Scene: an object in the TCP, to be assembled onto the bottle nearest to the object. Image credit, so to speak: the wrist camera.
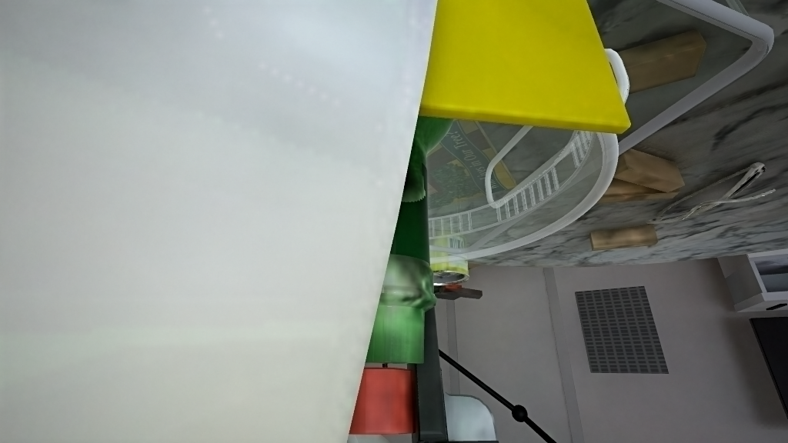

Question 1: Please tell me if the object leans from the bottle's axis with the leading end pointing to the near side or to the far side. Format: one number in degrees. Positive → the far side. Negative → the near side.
6.4
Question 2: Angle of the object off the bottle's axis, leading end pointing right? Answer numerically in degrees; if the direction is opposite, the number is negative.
-0.5
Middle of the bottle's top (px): (384, 363)
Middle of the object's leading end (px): (374, 372)
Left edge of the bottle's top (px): (344, 362)
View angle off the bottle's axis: 89.4°
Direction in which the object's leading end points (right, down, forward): [-0.01, -0.87, 0.49]
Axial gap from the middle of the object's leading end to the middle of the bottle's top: 2 mm
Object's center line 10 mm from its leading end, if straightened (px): (373, 412)
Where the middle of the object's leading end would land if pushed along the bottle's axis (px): (374, 363)
